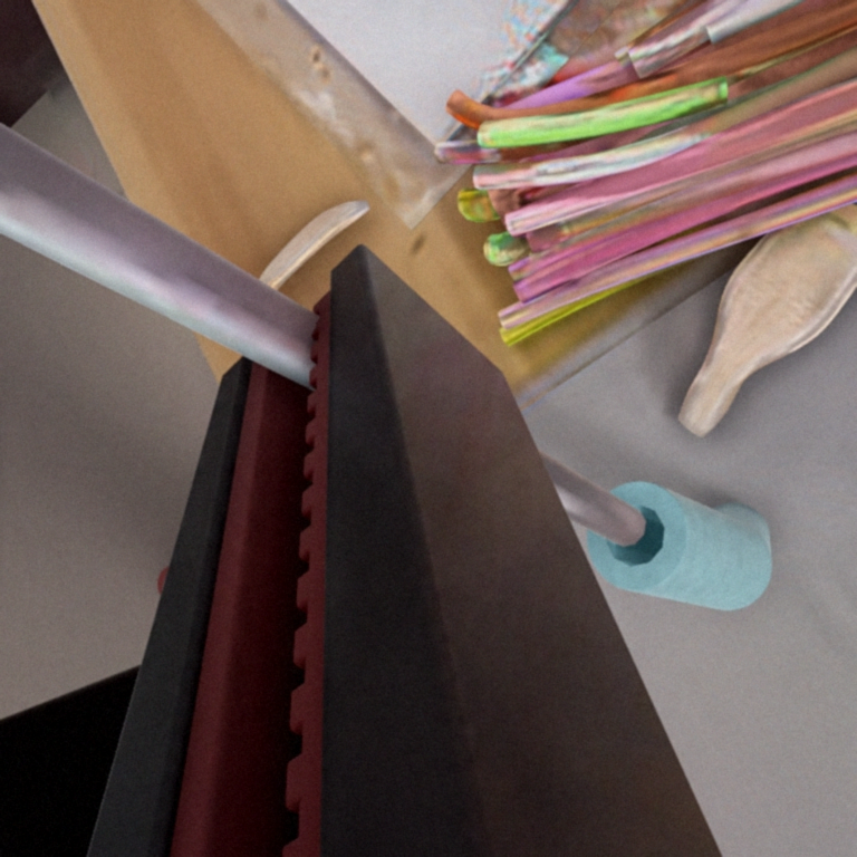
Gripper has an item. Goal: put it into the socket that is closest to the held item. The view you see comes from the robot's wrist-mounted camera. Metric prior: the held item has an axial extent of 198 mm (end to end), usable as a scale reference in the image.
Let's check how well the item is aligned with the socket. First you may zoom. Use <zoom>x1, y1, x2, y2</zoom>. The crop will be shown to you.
<zoom>480, 400, 760, 680</zoom>
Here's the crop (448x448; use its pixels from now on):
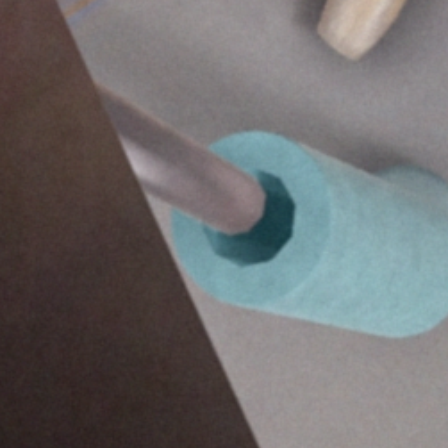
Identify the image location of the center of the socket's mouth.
[247, 216]
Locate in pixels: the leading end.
[234, 203]
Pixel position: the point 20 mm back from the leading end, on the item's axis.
[145, 153]
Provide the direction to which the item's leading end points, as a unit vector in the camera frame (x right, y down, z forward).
[0.61, 0.33, 0.72]
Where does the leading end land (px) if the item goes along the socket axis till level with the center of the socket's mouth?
[281, 218]
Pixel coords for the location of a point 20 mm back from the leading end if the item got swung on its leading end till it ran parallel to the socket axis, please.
[135, 169]
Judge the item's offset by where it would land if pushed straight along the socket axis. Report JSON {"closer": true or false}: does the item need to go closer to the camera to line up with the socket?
{"closer": false}
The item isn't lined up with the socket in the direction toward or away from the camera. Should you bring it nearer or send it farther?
Farther
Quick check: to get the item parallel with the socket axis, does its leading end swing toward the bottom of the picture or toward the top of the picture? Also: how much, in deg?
up, 5°
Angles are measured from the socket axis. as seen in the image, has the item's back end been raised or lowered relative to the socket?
it's been raised.
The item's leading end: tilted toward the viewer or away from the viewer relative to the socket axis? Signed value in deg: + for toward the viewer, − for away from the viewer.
-2
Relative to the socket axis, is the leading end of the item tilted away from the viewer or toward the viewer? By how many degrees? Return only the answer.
away, 2°
